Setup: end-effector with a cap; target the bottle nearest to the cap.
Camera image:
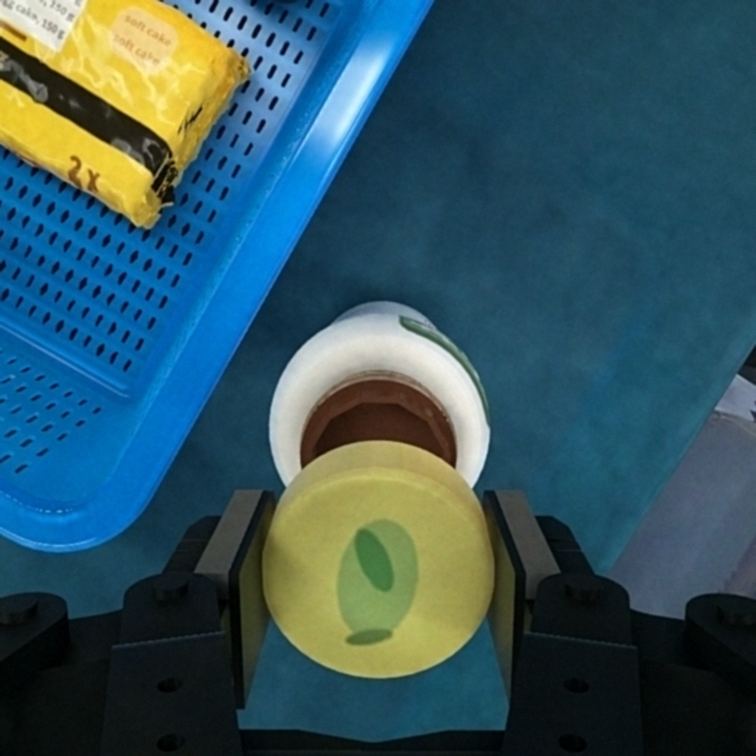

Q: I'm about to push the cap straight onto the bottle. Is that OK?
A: Not yet. Swing the cap's tail end 9.5° up in the image, pivoting on its leading end. Move the cap 1 mm left and 5 mm up in the image. Then push it straight on.
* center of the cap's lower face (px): [379, 538]
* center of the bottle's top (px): [377, 468]
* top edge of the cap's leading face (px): [378, 437]
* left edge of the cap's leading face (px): [272, 537]
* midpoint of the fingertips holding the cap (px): [378, 550]
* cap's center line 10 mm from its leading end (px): [378, 565]
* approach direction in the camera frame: [0.01, -0.12, 0.99]
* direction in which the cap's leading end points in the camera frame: [0.02, -0.28, 0.96]
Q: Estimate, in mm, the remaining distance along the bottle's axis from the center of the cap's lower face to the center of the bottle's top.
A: Hard to tell from nearly end-on: probably 34 to 55 mm. A look from the side would help.
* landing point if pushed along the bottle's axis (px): [380, 487]
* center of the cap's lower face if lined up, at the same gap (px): [375, 514]
